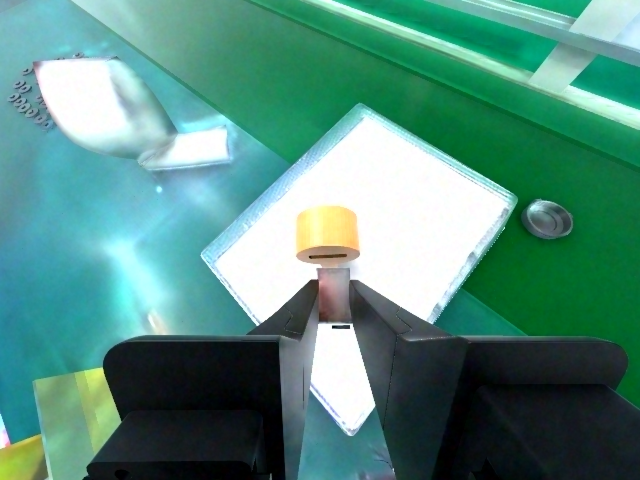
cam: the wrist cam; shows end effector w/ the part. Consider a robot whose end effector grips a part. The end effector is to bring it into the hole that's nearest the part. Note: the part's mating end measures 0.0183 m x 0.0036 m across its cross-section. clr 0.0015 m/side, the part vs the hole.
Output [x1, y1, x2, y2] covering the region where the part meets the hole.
[250, 210, 380, 340]
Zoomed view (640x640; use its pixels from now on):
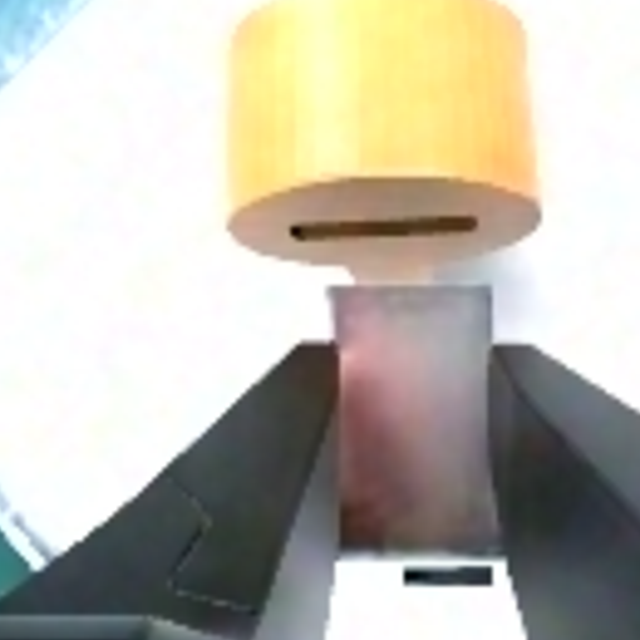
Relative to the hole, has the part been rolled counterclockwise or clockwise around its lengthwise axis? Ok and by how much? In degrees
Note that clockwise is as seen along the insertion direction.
5° clockwise
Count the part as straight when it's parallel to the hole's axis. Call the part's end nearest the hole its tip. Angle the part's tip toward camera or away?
toward
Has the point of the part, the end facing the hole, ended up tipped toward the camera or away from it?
Away from it
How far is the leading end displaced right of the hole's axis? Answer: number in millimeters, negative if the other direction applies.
2.4
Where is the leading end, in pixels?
(407, 285)
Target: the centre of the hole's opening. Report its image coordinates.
(383, 228)
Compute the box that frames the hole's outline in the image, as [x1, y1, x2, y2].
[290, 215, 478, 240]
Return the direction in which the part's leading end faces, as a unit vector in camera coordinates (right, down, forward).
[0.00, -0.91, 0.41]
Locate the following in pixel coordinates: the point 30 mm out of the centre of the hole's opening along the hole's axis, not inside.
(394, 508)
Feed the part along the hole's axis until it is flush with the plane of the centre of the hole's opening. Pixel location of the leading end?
(404, 227)
